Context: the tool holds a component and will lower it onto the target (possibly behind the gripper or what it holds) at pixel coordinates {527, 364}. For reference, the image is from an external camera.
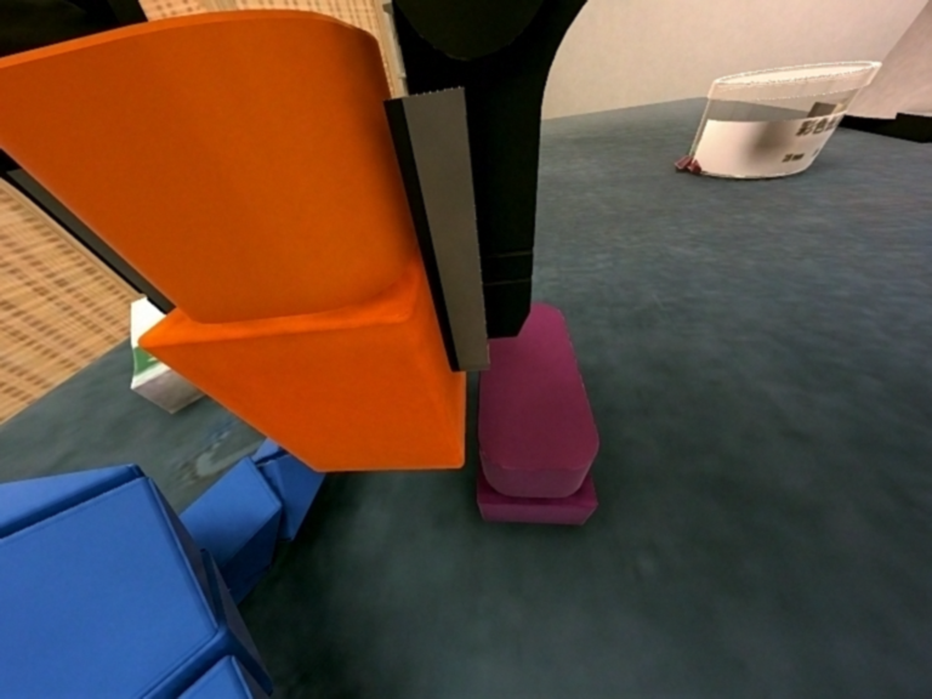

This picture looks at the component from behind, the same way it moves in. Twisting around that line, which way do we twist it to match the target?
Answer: Clockwise.
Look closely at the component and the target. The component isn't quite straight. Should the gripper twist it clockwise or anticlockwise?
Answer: clockwise
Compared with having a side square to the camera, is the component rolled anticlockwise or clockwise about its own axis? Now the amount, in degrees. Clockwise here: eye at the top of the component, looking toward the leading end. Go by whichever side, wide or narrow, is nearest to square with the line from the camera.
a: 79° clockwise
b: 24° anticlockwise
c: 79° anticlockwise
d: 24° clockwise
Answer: d
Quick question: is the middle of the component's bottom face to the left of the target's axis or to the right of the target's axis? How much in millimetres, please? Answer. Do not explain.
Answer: Left, 32.2 mm
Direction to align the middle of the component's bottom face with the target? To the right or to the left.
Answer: Right
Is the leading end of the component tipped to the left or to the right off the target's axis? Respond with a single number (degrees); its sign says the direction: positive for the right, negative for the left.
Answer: +1
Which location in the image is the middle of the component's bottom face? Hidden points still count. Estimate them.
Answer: [411, 354]
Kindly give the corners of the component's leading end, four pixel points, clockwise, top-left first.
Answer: [384, 295], [467, 285], [464, 468], [313, 474]
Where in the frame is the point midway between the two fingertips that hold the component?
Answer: [373, 322]
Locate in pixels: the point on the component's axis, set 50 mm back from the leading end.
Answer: [318, 125]
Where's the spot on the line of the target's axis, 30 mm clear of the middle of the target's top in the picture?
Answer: [532, 273]
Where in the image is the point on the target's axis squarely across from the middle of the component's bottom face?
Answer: [528, 343]
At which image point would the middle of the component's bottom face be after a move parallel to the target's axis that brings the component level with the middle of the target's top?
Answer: [419, 374]
